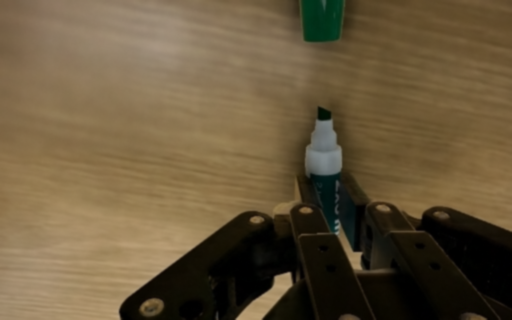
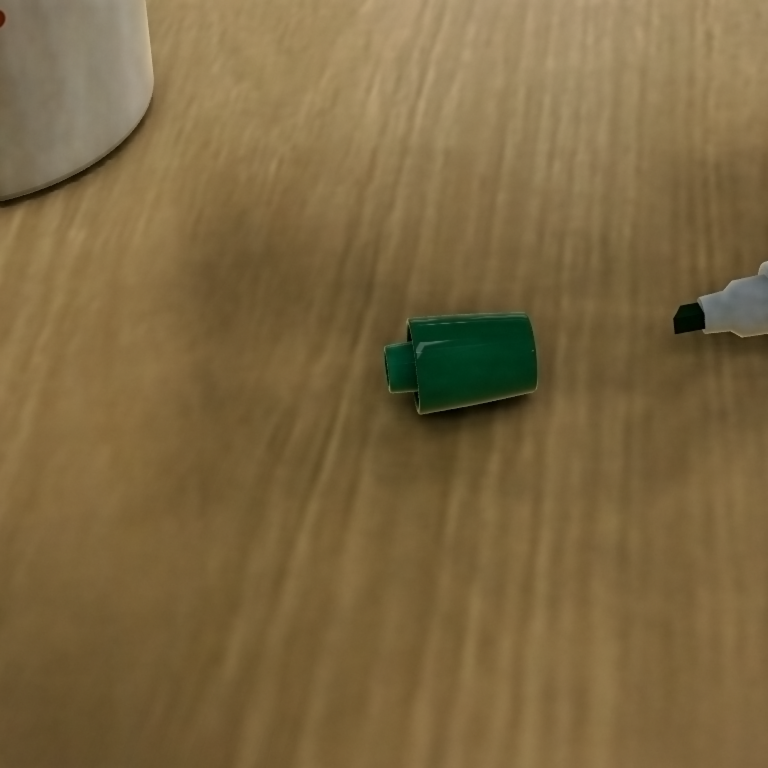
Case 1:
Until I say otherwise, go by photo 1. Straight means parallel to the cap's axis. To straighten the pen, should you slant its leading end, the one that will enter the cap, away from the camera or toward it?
toward
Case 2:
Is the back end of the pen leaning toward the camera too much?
Yes
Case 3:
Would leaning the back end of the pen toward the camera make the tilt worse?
Yes
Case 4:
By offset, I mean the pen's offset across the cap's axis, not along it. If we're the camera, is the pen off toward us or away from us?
toward us
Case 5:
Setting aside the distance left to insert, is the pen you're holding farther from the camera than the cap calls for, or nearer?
Nearer
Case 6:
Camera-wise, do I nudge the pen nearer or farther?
farther
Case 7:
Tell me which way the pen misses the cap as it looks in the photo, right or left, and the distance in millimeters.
Right, 1 millimeter
